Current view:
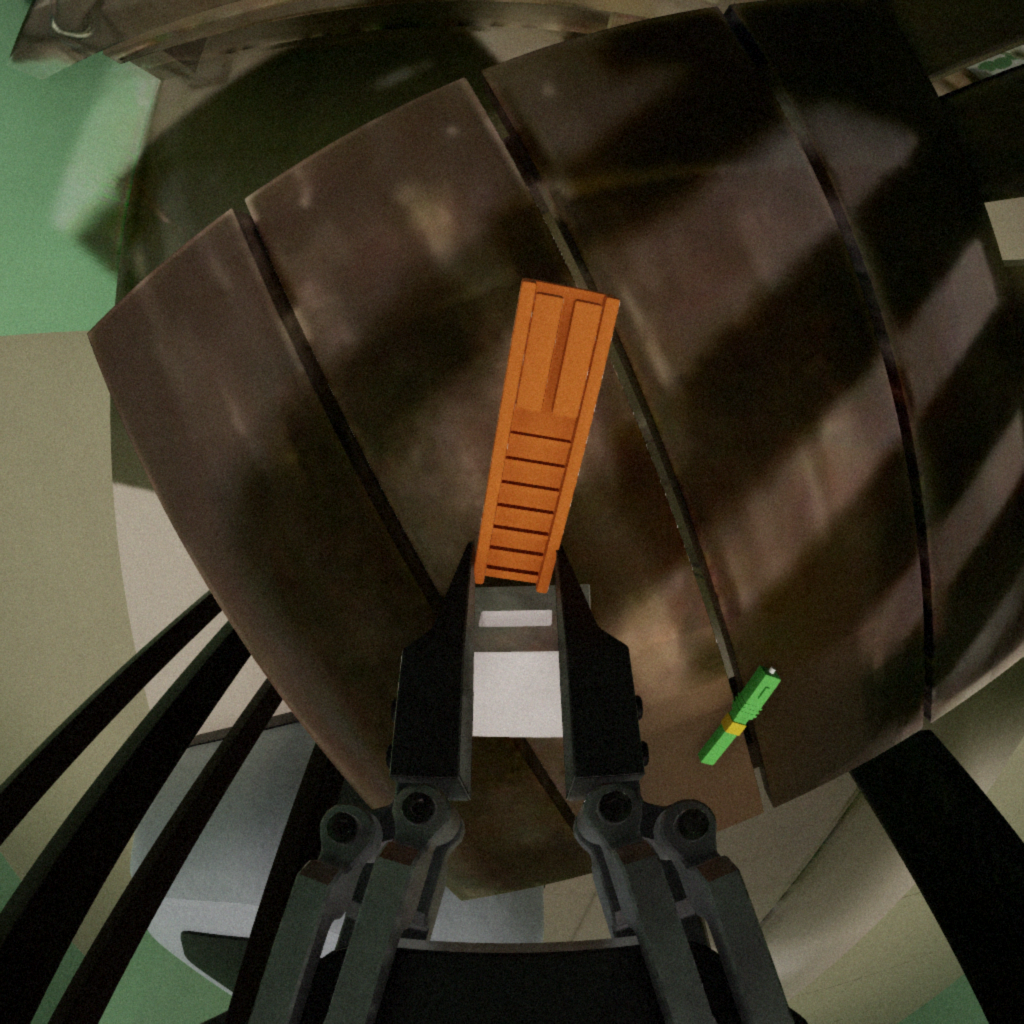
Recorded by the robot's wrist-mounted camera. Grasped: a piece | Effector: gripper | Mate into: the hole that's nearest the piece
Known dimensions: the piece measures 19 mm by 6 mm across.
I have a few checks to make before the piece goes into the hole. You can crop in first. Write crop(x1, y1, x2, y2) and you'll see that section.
crop(260, 300, 670, 710)
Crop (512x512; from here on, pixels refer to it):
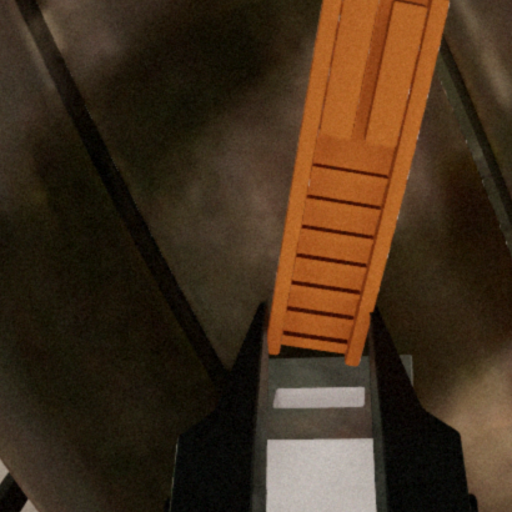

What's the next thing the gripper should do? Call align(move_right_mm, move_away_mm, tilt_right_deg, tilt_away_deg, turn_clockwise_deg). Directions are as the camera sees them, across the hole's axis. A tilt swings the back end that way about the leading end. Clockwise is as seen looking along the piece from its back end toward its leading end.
align(0.2, 2.1, -15, 5, 4)
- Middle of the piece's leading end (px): (312, 352)
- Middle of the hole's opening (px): (319, 397)
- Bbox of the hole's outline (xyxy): [272, 386, 365, 408]
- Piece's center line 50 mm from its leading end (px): (361, 115)
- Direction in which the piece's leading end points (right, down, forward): [-0.16, 0.84, 0.52]
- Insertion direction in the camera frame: [0.11, 0.87, 0.48]

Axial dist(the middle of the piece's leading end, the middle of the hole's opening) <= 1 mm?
No
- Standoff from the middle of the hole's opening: 13.9 mm
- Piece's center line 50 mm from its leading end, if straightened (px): (279, 108)
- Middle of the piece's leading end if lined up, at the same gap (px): (312, 345)
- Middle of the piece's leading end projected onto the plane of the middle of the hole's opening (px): (319, 403)
